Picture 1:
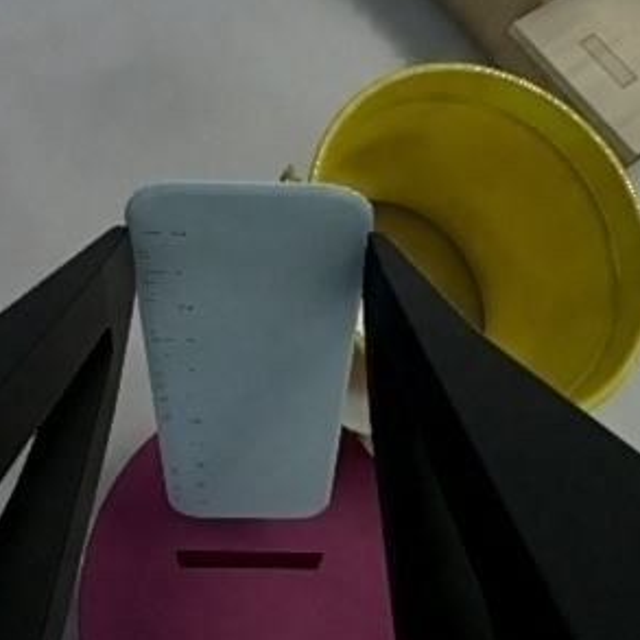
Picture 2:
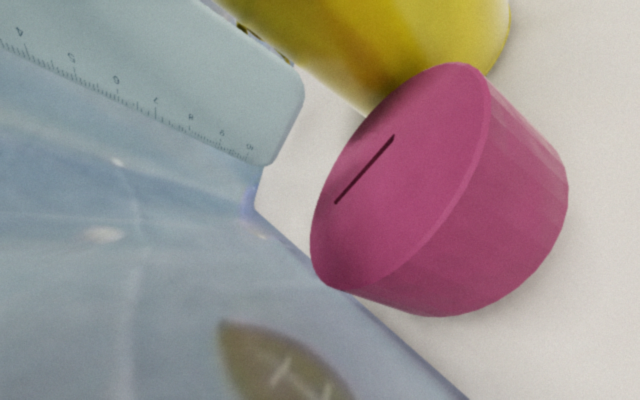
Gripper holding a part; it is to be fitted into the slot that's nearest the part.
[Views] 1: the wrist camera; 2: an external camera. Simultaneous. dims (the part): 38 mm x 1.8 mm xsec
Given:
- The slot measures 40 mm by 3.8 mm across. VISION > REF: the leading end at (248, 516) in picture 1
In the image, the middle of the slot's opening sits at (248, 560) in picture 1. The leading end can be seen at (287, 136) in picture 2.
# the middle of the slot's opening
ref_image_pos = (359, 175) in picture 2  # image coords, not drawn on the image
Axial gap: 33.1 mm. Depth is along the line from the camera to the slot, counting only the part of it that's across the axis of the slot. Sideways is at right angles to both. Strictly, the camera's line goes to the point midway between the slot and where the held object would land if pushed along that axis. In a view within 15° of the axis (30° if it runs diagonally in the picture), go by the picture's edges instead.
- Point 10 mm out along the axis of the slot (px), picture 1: (248, 543)
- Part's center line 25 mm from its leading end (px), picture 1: (248, 471)
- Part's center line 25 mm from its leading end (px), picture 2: (214, 94)
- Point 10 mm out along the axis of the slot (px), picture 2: (340, 163)
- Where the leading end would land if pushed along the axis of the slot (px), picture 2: (361, 178)
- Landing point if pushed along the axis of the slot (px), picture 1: (250, 573)
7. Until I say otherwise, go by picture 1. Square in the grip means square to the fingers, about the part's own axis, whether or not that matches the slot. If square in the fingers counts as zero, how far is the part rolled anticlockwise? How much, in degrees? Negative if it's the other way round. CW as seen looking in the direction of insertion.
1
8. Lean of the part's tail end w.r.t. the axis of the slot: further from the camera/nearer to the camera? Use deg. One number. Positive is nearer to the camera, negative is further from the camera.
3
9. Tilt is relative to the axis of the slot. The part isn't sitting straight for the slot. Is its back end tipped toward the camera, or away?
Toward
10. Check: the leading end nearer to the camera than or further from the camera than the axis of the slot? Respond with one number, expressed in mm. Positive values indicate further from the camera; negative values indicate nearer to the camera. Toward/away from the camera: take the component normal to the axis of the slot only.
-3.0
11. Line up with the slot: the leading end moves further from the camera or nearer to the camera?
Further
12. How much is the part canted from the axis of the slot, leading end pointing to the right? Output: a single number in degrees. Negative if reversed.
-1
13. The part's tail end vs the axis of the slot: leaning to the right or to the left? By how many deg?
1 degree right
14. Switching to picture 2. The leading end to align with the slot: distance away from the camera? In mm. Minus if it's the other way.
3.0
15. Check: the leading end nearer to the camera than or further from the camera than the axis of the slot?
Nearer
